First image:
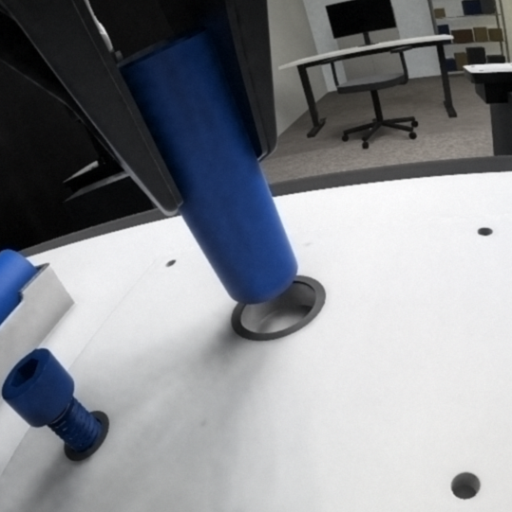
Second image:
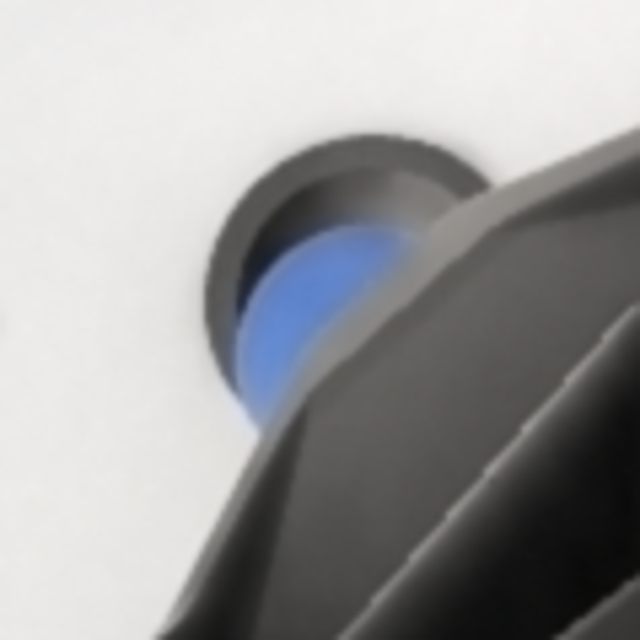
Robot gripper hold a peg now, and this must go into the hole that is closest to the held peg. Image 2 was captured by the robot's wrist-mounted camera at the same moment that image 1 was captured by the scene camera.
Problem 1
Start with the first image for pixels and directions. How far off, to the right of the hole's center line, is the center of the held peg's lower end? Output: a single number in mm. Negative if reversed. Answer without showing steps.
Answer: -0.6

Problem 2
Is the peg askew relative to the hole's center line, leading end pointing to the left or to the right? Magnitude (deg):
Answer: 3 deg right

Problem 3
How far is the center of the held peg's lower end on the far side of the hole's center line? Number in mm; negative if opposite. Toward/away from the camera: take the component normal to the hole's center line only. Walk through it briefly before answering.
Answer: The first image: leading end at (261, 276), hole at (277, 305)
The second image: leading end at (360, 354), hole at (372, 301)
Let g be the gap along the axis, d the offset away from the first image's camera, and s the offset to the right in the first image
s ≈ -0.6 mm
In the first image it looks 6.8 mm out along the axis: 0.82 g + 0.57 d = 6.8
In the second image it looks -2.0 mm across the axis (right is positive): -0.99 d - 0.17 s = -2.0
Solving: g = 6.8 mm, d = 2.1 mm
Answer: 2.1

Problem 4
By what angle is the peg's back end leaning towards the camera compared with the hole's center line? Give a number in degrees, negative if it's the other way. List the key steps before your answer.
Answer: If it were straight, the peg would be seen about 60° from end-on
It's seen about 49° from end-on
Its back end leans 60 - 49 = 11° nearer to the camera, so its leading end points further from the camera
Answer: 11

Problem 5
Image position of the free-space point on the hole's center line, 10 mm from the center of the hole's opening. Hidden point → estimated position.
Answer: (261, 267)

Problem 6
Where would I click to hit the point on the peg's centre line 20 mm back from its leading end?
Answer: (224, 199)

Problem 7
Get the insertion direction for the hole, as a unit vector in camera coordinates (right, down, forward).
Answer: [0.24, 0.75, 0.62]

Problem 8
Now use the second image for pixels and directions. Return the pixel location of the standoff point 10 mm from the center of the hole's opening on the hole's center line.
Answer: (389, 337)

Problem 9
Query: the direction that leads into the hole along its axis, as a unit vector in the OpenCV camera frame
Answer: [-0.13, -0.26, 0.96]

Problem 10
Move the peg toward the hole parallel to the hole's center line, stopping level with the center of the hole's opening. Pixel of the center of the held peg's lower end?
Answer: (350, 329)

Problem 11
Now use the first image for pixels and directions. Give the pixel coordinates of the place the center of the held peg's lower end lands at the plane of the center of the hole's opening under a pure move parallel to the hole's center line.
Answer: (272, 301)
